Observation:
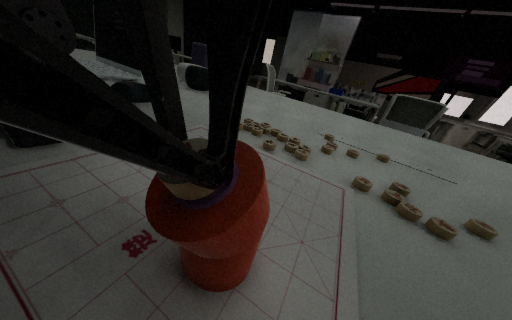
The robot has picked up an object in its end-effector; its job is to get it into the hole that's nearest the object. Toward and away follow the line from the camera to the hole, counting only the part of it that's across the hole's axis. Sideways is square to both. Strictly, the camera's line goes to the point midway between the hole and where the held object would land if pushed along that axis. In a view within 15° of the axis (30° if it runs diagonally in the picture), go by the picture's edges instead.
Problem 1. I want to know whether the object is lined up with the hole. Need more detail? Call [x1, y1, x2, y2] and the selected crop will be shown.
[150, 130, 270, 250]
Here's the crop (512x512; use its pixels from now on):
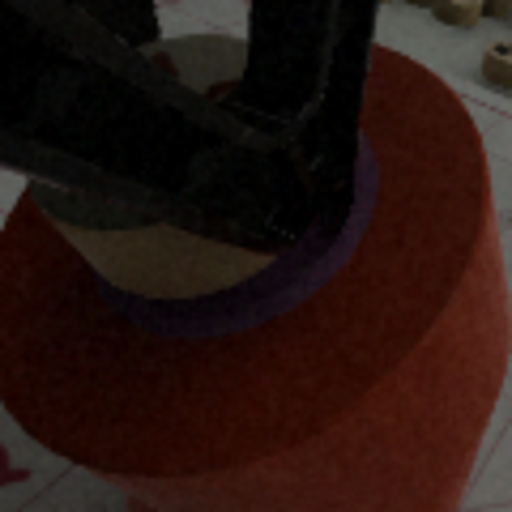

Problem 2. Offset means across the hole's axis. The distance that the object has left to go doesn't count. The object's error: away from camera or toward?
Toward the camera.

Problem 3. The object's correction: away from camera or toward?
Away from the camera.
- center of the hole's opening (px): (235, 200)
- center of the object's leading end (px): (208, 197)
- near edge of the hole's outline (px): (292, 283)
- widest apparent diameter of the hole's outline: 259 px
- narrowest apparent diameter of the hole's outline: 181 px
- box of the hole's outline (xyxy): [114, 110, 355, 313]
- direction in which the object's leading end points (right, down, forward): [0.10, 0.66, 0.74]
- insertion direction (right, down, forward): [0.14, 0.66, 0.74]
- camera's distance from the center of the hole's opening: 8.2 cm
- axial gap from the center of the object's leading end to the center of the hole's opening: 4.0 mm
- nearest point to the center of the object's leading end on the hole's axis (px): (222, 179)
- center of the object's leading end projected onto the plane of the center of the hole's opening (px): (223, 218)
